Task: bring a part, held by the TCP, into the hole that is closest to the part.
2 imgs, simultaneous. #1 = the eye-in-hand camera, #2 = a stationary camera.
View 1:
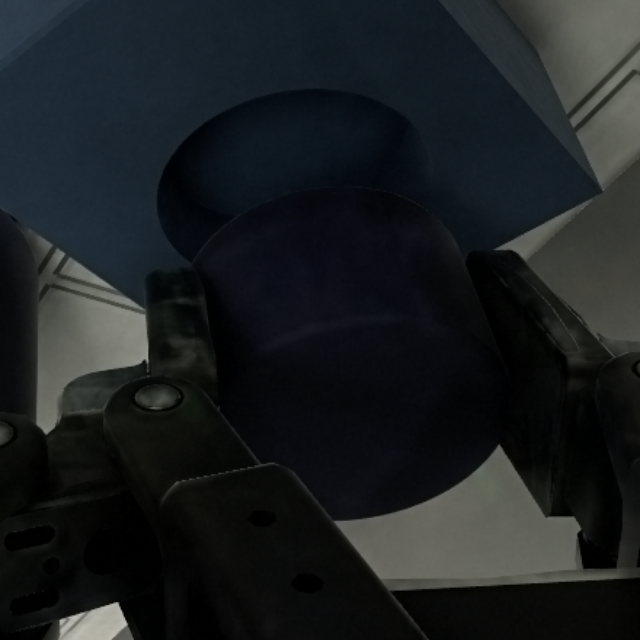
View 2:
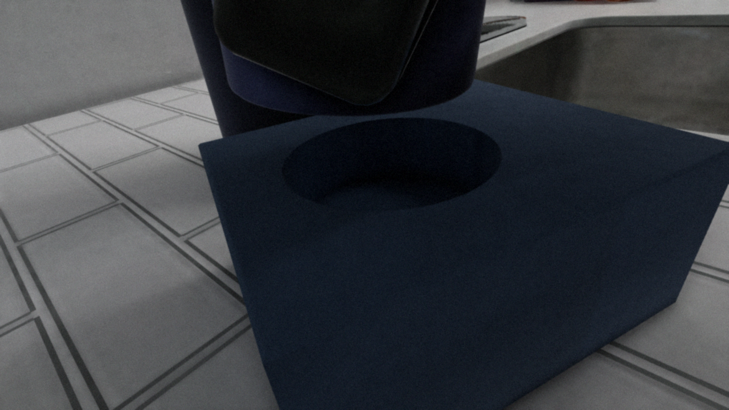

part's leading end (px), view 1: (319, 292)
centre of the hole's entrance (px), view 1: (293, 196)
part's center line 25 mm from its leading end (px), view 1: (350, 418)
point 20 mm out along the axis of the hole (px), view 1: (312, 291)
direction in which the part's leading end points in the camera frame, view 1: [-0.01, -0.66, 0.75]
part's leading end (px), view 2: (352, 77)
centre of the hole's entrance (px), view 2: (388, 153)
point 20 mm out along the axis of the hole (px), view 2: (381, 48)
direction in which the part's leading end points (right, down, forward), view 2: [0.01, 0.84, 0.54]
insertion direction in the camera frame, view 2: [0.10, 0.85, 0.52]
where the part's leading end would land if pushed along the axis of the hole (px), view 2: (361, 157)
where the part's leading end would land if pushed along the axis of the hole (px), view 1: (304, 218)

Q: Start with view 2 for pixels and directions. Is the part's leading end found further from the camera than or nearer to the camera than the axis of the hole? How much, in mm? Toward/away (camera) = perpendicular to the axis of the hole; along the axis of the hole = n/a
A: nearer, 1 mm

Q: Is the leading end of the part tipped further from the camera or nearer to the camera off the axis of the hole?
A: further

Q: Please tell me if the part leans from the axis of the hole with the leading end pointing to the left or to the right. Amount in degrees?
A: left, 5 degrees
